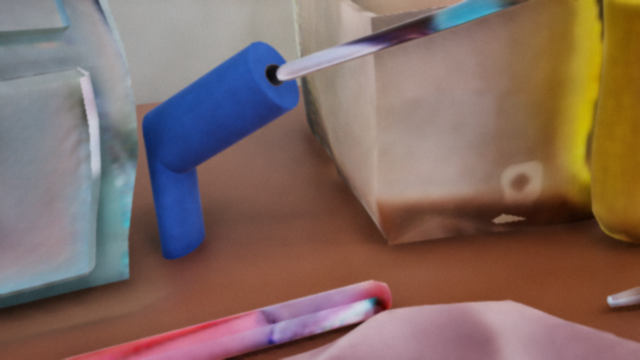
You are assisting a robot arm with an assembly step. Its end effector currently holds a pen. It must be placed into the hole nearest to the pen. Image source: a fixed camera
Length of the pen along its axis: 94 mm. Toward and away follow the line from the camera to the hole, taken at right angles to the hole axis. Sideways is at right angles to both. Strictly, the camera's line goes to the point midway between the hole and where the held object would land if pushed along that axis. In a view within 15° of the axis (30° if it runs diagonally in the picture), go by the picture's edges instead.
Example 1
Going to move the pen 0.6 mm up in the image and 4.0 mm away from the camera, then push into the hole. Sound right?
Not yet. Swing the pen's back end 12 degrees up in the image and 5 degrees towards the camera, pivoting on its leading end. Then make that move, and guide it straight in.
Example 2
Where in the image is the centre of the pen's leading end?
(280, 74)
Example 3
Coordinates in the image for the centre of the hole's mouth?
(275, 74)
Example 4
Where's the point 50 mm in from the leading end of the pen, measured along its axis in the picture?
(465, 9)
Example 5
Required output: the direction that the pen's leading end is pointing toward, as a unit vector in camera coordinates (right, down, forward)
[-0.90, 0.27, 0.35]
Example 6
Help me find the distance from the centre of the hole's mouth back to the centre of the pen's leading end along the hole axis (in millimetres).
3.4 mm
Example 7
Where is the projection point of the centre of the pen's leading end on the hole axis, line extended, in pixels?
(284, 68)
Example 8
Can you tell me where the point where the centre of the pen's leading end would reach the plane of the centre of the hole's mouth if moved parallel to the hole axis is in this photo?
(270, 80)
